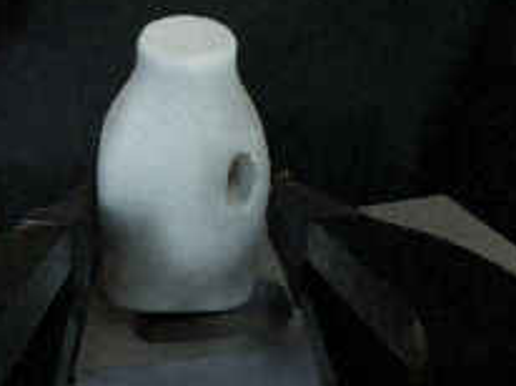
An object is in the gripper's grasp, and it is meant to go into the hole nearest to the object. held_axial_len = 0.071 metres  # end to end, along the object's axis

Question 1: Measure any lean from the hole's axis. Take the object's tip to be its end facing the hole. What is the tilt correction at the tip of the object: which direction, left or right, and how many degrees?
Right, 7°
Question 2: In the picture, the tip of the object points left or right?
left
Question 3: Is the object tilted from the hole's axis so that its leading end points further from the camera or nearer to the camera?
further
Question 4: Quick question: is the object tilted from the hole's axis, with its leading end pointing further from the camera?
yes
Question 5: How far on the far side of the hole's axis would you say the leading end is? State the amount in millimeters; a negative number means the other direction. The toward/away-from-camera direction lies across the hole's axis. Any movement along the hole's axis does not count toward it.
0
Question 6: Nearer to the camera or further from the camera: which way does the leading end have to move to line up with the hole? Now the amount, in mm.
0 mm
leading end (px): [179, 270]
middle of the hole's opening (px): [212, 308]
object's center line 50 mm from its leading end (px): [184, 120]
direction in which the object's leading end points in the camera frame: [-0.03, 0.81, 0.59]
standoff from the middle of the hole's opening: 13 mm
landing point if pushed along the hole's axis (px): [184, 311]
